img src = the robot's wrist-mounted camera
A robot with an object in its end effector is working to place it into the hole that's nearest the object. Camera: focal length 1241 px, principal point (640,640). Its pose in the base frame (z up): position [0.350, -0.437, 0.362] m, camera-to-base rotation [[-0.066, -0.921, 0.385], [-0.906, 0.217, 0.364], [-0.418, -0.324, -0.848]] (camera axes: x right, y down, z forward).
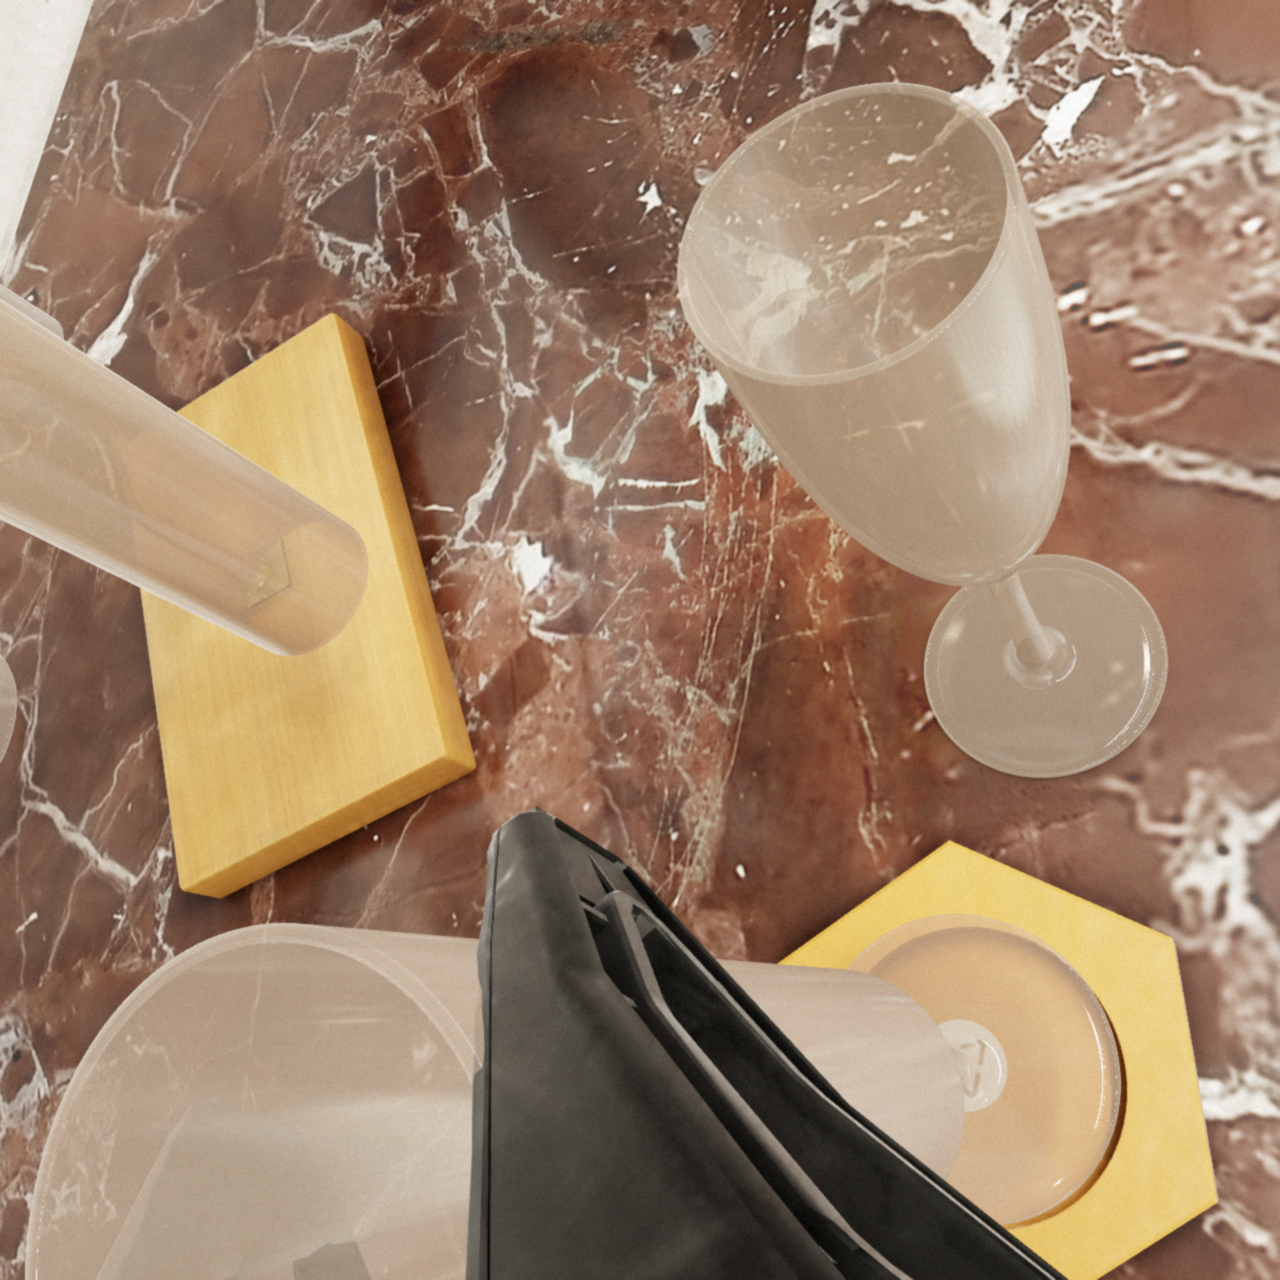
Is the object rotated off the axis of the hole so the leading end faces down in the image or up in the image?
up

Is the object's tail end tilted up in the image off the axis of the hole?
no

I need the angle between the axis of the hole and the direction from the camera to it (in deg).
11°

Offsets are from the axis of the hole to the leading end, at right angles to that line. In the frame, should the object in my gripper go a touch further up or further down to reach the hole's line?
down

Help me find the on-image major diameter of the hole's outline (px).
312 px

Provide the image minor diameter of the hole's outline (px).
283 px

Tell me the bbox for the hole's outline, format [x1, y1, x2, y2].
[835, 927, 1125, 1230]

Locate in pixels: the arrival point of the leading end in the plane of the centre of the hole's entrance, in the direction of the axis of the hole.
(985,1068)

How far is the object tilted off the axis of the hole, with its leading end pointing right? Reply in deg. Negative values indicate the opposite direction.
+1

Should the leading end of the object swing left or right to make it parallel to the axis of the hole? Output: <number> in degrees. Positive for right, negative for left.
-1

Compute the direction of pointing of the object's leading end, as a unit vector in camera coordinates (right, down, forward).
[0.43, 0.25, 0.87]

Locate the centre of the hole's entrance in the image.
(973,1072)

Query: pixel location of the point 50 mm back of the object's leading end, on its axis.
(915,1077)

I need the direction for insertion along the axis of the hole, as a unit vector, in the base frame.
[0.00, 0.00, -1.00]

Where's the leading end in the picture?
(963,1064)

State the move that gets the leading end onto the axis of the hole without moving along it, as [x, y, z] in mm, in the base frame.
[-0.7, 3.2, 0.0]

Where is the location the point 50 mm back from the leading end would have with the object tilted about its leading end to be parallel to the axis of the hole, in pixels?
(916,1056)

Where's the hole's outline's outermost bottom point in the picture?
(988,1230)
